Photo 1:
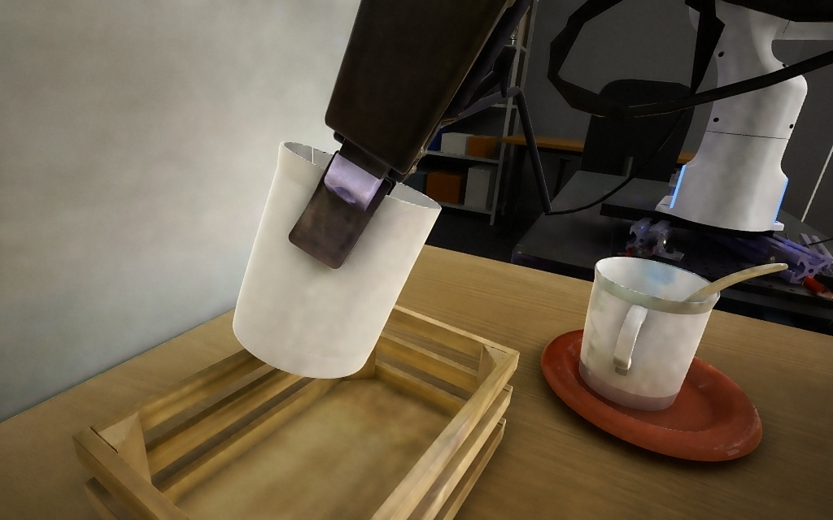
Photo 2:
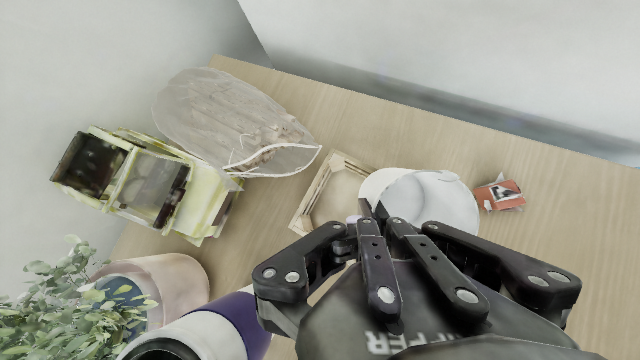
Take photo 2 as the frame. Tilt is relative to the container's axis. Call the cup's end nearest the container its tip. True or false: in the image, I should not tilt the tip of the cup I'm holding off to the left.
True

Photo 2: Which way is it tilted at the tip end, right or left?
left

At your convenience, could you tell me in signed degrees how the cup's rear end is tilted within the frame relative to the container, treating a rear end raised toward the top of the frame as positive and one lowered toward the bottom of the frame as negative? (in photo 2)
-18°

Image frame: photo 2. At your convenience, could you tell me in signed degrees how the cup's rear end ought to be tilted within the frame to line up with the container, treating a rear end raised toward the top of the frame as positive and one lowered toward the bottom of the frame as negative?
+18°

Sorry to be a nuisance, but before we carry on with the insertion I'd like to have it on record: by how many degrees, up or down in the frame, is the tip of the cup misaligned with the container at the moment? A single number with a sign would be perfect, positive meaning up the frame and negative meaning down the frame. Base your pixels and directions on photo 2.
+18°

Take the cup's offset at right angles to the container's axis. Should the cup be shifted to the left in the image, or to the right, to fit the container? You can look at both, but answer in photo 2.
It should be shifted to the left.

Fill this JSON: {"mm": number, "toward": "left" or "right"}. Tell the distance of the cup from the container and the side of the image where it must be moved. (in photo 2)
{"mm": 18.9, "toward": "left"}

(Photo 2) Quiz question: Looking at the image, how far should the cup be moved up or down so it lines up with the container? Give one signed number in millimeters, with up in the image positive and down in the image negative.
-22.8 mm
